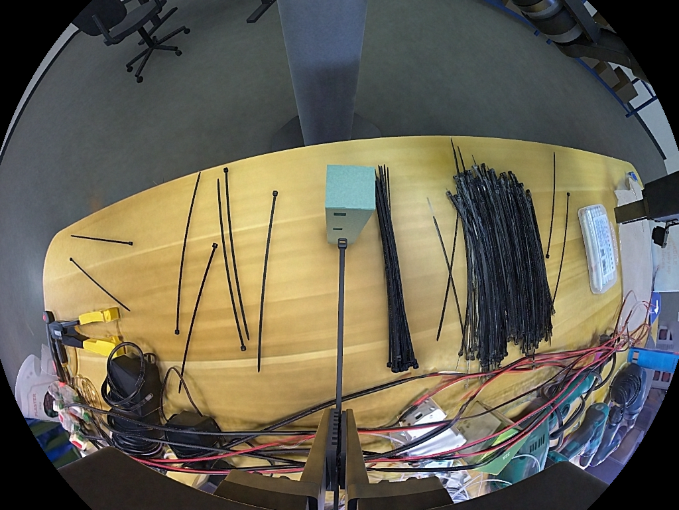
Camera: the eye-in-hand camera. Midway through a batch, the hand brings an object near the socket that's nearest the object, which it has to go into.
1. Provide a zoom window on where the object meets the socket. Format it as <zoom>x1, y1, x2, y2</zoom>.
<zoom>280, 170, 390, 280</zoom>
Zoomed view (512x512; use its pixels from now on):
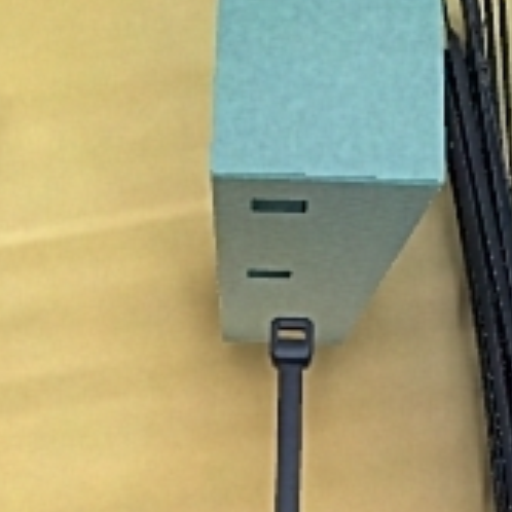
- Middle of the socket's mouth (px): x=279, y=206
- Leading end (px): x=291, y=322
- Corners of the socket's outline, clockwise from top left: x=251, y=198, x=308, y=200, x=305, y=213, x=250, y=211
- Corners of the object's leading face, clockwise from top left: x=270, y=315, x=313, y=316, x=312, y=328, x=270, y=327
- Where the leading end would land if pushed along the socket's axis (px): x=294, y=198
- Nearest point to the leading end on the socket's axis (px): x=275, y=326

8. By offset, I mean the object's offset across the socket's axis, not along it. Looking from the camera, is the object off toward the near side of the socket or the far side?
Near side

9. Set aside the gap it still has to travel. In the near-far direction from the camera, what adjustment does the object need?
Move it farther from the camera.

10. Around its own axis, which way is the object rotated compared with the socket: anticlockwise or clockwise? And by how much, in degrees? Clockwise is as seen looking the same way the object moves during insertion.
Can't tell exactly from this view: somewhere between 15 degrees clockwise and 19 degrees anticlockwise. I'd look again from closer, or from another side.

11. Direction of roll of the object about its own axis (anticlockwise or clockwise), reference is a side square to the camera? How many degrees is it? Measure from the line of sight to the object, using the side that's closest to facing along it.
Hard to tell from this view: probably between 28 degrees clockwise and 6 degrees anticlockwise. A closer look or another angle would help.
